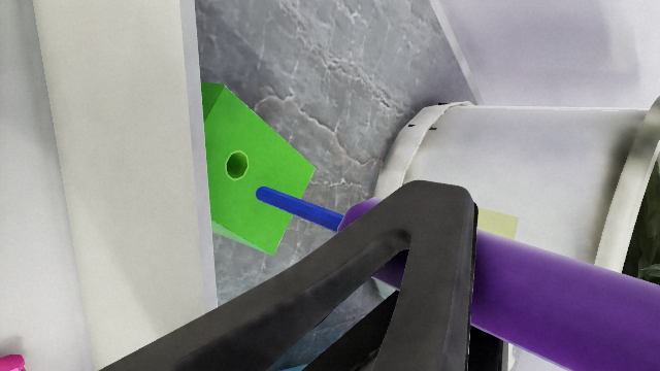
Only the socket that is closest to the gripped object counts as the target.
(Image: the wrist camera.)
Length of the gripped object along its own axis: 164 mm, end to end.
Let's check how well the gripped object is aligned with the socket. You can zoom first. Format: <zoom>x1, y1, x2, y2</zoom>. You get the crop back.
<zoom>160, 80, 350, 270</zoom>
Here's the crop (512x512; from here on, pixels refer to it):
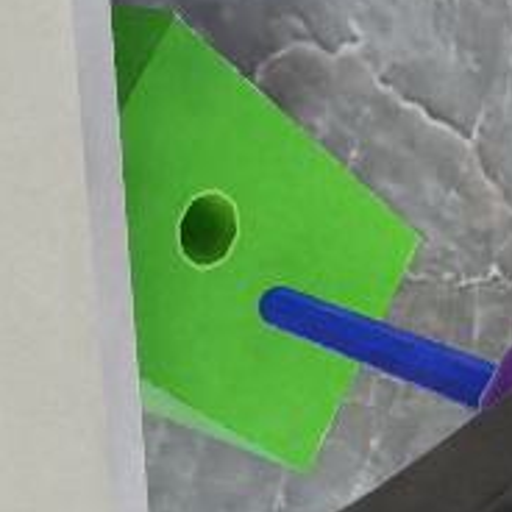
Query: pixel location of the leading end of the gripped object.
[267, 302]
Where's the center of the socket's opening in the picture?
[208, 229]
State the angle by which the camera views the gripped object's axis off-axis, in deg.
37 degrees
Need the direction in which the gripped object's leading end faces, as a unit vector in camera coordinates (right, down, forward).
[-0.66, -0.21, 0.72]
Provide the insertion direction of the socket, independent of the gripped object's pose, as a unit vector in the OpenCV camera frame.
[-0.77, -0.19, 0.61]
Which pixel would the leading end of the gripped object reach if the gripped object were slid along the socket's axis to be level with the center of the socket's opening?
[149, 267]
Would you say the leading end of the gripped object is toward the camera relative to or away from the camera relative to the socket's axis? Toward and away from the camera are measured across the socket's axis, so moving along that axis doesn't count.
Toward
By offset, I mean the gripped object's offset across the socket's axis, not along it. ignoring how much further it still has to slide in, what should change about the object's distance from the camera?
make it farther
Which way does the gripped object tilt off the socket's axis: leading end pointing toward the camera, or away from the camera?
Away
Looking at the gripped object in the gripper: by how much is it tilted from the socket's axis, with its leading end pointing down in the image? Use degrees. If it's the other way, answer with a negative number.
-3
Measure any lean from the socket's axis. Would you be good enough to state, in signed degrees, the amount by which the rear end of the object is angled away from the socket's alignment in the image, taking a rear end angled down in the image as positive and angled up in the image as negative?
+3°
